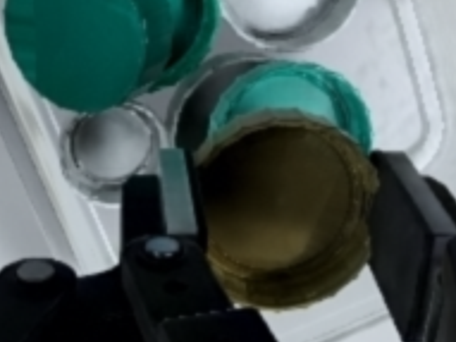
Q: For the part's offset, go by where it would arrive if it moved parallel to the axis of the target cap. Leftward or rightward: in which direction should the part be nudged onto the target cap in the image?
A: Rightward
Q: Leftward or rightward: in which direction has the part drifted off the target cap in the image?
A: Leftward
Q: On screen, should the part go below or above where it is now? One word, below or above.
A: above
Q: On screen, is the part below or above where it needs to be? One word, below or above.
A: below
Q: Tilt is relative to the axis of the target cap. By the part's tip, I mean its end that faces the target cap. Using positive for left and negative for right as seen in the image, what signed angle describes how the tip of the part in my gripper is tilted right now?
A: -7°
